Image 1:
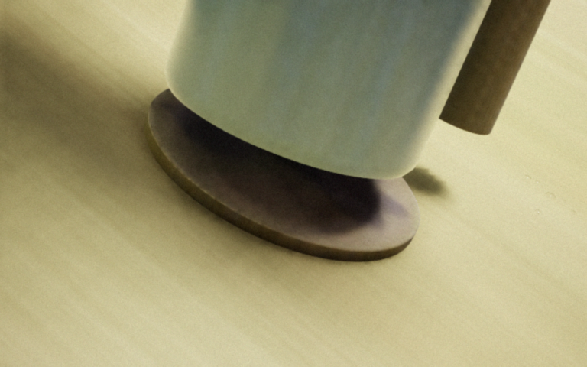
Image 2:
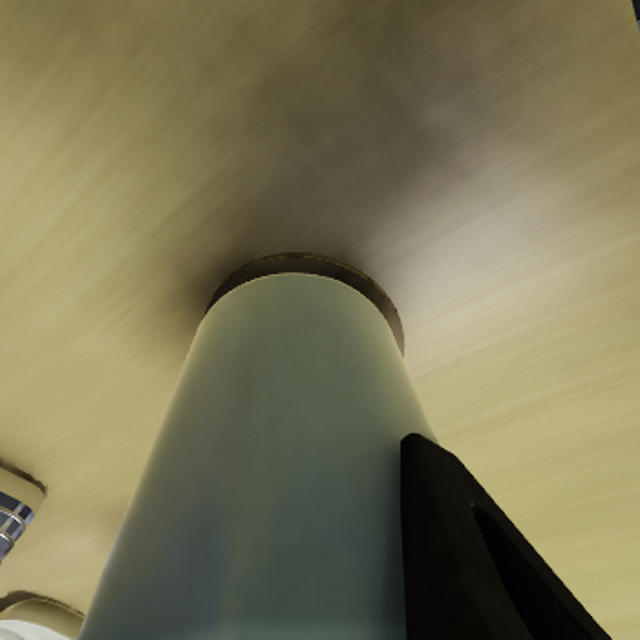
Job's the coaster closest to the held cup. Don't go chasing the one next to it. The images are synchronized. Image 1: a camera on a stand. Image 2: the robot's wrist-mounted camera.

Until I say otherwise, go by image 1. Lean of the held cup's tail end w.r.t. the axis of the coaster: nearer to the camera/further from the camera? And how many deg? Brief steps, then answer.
Leading end at x=290, y=119
30 mm back along its center line: x=326, y=24
If it were straight, that would be at x=331, y=30
The difference has a component of 4.3 px further from the camera
At about 1.03 px/mm, that's 4.3 / 1.03 = 4.2 mm
Its tail end leans asin(4.2 / 30) = 8° that way, so its leading end points nearer to the camera
=> Further, 8 degrees
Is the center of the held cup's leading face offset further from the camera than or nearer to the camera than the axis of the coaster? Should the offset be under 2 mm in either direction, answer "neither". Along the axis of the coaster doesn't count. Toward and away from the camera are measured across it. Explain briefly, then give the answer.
Image 1: leading end at x=290, y=119, coaster at x=288, y=158
Image 2: leading end at x=295, y=359, coaster at x=301, y=350
Let g be the gap along the axis, d the offset away from image 1's camera, and s the offset to the right in image 1
s ≈ -4.4 mm
In image 1 it looks 10.6 mm out along the axis: 0.91 g + 0.42 d = 10.6
In image 2 it looks -1.5 mm across the axis (right is positive): 0.96 d - 0.29 s = -1.5
Solving: g = 13.0 mm, d = -2.9 mm
=> Nearer
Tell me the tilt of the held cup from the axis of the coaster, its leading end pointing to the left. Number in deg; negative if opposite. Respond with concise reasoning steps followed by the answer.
Leading end at x=290, y=119
30 mm back along its center line: x=326, y=24
If it were straight, that would be at x=331, y=30
The difference has a component of 6.8 px to the left
At about 3.52 px/mm, that's 6.8 / 3.52 = 1.9 mm
Its tail end leans asin(1.9 / 30) = 4° that way, so its leading end points to the right
=> -4
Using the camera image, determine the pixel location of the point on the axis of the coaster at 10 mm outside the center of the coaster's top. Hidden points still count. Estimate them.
x=301, y=131
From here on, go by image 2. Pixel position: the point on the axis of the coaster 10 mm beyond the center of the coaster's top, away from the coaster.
x=297, y=365
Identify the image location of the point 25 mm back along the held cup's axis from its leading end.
x=295, y=404
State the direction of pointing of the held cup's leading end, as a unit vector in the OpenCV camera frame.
[-0.04, -0.52, 0.85]
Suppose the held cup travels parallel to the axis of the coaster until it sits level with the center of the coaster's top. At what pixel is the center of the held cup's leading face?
x=299, y=340
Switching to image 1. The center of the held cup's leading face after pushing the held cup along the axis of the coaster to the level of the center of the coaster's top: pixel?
x=273, y=156
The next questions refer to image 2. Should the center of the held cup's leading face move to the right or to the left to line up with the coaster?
Right
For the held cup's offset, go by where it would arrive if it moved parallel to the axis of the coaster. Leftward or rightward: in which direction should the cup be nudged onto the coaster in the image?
Rightward
